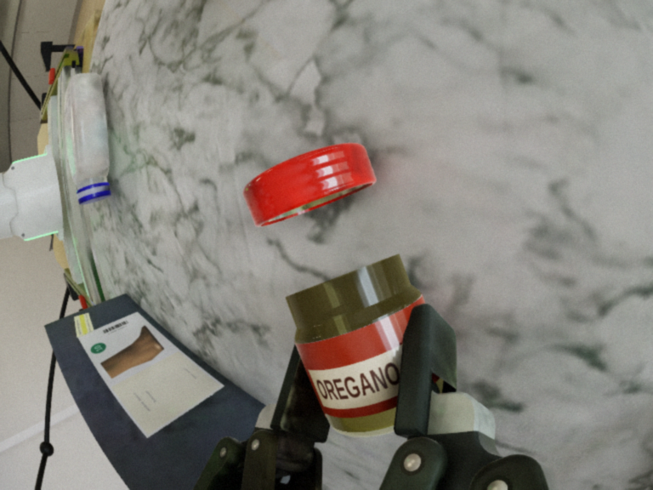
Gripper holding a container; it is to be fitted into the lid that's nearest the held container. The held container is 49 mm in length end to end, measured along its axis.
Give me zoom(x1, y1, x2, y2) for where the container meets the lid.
zoom(210, 80, 530, 400)
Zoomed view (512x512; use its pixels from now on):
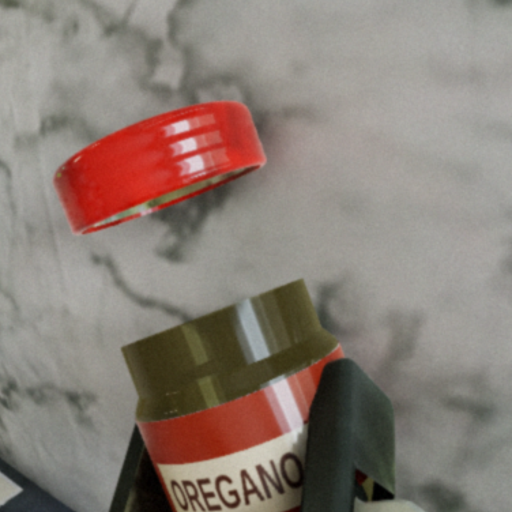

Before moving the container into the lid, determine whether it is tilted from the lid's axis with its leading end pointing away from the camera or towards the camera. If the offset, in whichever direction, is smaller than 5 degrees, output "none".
Away

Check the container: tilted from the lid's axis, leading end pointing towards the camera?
No

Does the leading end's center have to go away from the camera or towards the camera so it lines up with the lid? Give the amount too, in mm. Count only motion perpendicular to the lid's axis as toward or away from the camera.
Can't tell exactly from this view: probably between 1.0 mm away and 18.0 mm away. A closer look or another angle would help.

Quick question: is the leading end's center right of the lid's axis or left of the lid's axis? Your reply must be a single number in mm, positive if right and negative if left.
-0.4

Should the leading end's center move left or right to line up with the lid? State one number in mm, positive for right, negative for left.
0.4
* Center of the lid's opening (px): (170, 199)
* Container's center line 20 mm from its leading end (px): (245, 402)
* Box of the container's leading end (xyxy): [120, 277, 302, 347]
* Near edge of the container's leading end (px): (210, 311)
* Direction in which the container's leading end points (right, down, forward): [-0.35, -0.93, 0.13]
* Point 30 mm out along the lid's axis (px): (220, 330)
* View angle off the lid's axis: 86 degrees
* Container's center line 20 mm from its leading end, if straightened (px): (243, 398)
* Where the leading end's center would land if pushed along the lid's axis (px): (168, 199)
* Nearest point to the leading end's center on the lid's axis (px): (212, 309)
